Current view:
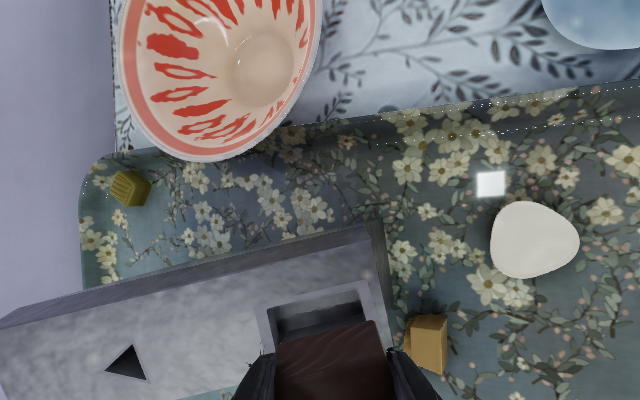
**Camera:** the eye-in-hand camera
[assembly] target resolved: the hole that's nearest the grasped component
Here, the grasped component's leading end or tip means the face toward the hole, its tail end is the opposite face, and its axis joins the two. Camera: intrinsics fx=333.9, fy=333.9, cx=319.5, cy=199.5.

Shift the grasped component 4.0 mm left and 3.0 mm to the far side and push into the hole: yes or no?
No. Swing the grasped component's tail end 3 degrees right and 3 degrees to the far side, pivoting on its leading end. Roll it 3 degrees clockwise, as seen from its tail end. Then make that move, and guide it straight in.
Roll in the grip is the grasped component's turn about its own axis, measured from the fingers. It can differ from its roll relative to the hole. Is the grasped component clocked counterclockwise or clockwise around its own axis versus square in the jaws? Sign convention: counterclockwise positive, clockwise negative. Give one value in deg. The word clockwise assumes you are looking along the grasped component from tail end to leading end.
14
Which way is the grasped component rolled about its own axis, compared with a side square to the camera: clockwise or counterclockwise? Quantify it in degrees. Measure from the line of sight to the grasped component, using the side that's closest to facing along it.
counterclockwise, 14 degrees
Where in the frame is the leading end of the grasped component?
(331, 349)
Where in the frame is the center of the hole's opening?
(316, 319)
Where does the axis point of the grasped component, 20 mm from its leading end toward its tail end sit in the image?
(332, 393)
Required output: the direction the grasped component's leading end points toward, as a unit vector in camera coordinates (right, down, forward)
[0.02, -0.14, 0.99]
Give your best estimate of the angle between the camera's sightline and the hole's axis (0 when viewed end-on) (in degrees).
31 degrees
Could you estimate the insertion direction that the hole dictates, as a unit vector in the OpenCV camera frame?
[-0.04, -0.19, 0.98]
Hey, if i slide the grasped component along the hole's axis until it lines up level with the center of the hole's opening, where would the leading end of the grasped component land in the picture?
(326, 311)
